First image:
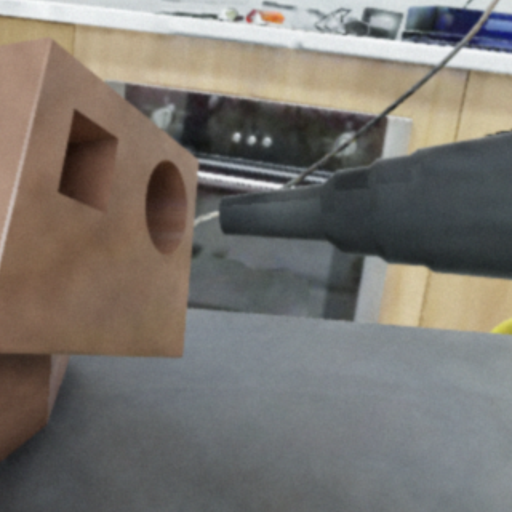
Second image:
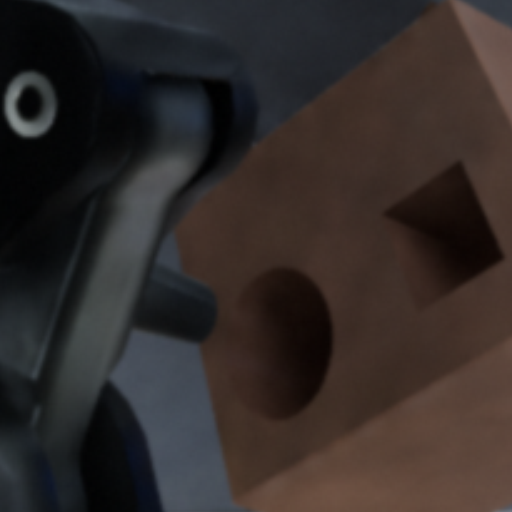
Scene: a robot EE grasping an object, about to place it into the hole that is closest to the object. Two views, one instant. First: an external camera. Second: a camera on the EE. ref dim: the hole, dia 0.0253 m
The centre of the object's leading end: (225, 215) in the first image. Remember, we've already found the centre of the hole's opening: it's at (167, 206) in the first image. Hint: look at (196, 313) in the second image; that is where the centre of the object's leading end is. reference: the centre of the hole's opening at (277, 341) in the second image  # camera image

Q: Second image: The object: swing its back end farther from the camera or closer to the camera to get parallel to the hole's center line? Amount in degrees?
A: 1° farther
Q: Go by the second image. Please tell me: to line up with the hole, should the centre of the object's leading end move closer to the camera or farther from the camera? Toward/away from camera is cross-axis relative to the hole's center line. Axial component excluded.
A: Closer
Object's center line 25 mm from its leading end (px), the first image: (320, 212)
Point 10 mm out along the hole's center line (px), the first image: (201, 205)
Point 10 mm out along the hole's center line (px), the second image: (235, 326)
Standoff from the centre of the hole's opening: 16.0 mm
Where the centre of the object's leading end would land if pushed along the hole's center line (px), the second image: (263, 337)
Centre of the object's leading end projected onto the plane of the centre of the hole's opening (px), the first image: (171, 216)
